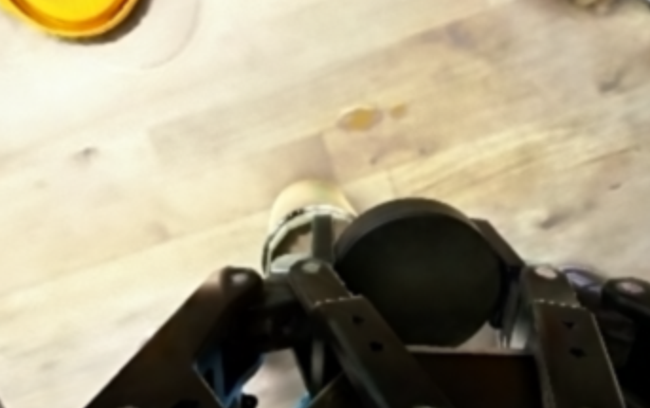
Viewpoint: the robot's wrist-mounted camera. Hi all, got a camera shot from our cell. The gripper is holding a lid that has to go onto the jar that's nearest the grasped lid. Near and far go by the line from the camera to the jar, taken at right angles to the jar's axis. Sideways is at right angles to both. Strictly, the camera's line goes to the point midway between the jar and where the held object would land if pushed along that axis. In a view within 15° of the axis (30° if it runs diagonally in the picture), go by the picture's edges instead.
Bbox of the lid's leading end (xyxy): [328, 197, 488, 336]
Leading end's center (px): (407, 271)
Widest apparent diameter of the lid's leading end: 161 px
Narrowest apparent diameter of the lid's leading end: 138 px
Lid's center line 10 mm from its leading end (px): (413, 287)

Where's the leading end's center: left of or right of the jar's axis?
Right

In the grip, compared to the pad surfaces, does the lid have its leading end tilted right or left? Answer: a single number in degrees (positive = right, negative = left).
1
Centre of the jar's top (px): (321, 271)
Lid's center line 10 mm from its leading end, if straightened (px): (415, 282)
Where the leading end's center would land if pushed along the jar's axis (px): (388, 245)

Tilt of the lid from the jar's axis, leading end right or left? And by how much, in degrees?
7 deg right
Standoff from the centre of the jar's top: 29.2 mm
